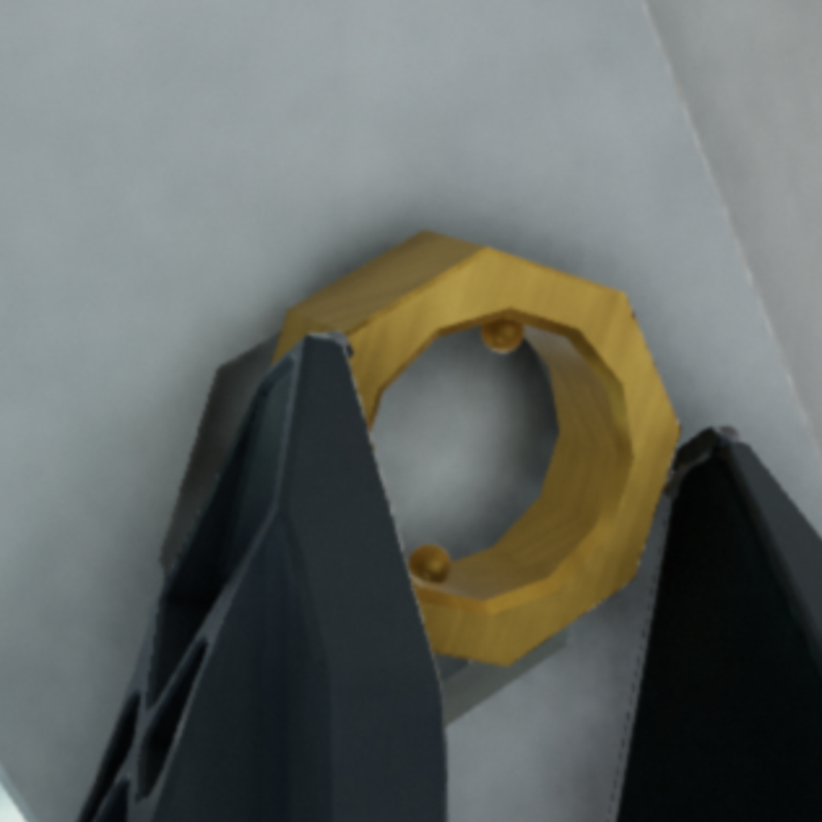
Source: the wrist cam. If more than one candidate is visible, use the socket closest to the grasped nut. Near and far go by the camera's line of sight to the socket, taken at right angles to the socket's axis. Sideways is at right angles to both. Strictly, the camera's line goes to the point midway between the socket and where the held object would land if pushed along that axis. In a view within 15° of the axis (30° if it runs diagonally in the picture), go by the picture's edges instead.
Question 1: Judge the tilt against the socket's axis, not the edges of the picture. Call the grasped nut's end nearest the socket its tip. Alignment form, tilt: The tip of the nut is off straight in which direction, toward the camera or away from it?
The tip is off straight by 2° toward the camera.
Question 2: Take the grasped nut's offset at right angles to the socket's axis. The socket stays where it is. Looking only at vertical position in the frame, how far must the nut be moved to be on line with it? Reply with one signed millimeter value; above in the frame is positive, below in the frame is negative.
-6.2 mm
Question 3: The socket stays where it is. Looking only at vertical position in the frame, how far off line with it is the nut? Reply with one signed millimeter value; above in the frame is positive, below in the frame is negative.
+6.2 mm
